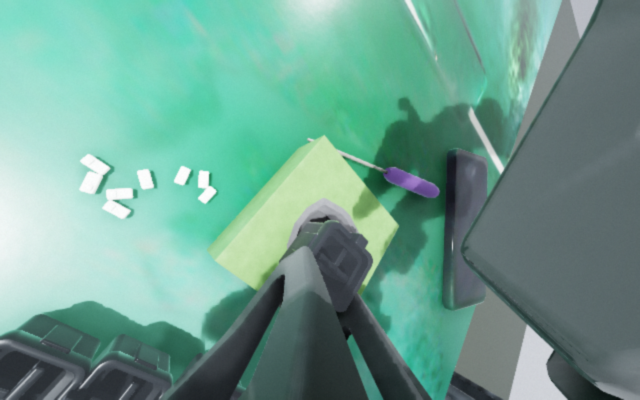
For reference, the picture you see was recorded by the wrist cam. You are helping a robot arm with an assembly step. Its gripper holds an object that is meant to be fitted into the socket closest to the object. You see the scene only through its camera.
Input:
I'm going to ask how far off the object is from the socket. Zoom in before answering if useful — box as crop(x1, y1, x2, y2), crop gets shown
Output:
crop(200, 160, 390, 350)
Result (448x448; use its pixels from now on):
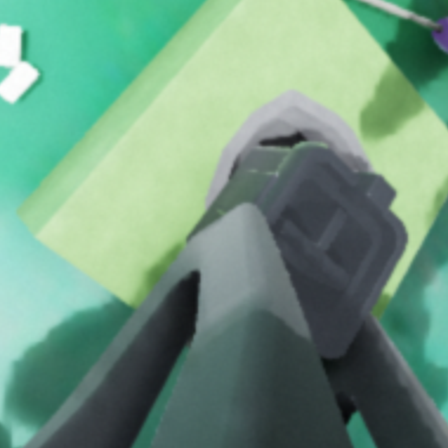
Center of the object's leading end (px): (263, 230)
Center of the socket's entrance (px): (300, 191)
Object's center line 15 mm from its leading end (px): (303, 243)
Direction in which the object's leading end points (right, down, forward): [-0.52, 0.05, 0.85]
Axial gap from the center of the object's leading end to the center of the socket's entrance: 2.3 mm
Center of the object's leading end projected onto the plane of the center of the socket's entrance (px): (258, 228)
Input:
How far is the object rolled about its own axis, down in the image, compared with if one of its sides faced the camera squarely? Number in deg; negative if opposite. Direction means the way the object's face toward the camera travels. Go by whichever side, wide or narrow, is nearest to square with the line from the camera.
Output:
-20
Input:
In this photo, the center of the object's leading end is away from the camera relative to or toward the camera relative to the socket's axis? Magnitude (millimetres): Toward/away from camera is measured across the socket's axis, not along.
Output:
8.2 mm toward
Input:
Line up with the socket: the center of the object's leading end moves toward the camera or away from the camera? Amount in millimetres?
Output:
8.2 mm away
